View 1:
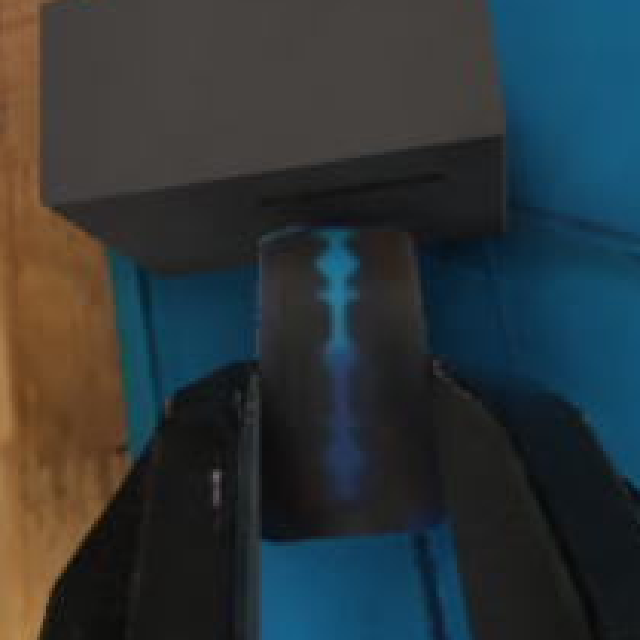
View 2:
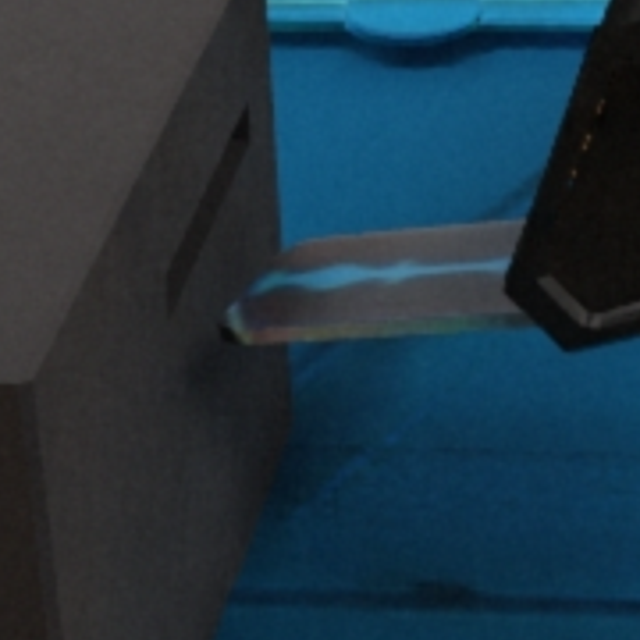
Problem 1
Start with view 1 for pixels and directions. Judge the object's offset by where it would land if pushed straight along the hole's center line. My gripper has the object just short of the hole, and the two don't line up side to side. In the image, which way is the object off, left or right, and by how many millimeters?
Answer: Left, 2 mm
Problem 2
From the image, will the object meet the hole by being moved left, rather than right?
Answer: No
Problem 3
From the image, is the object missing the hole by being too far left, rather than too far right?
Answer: Yes
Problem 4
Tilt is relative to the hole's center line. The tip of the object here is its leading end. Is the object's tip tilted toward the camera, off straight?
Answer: No.
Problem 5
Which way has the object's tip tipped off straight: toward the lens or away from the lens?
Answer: Away from the lens, by 9°.
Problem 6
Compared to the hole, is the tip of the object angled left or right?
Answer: Right.
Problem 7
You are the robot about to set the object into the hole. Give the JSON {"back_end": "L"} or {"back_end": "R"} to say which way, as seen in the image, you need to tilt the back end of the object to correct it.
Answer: {"back_end": "R"}
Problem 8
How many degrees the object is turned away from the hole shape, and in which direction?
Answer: 14° clockwise
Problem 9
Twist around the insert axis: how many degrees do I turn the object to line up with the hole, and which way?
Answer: 14°, counterclockwise
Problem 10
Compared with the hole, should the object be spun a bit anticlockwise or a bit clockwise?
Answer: anticlockwise
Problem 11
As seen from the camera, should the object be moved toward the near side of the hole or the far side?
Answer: near
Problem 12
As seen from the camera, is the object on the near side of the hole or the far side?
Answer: far
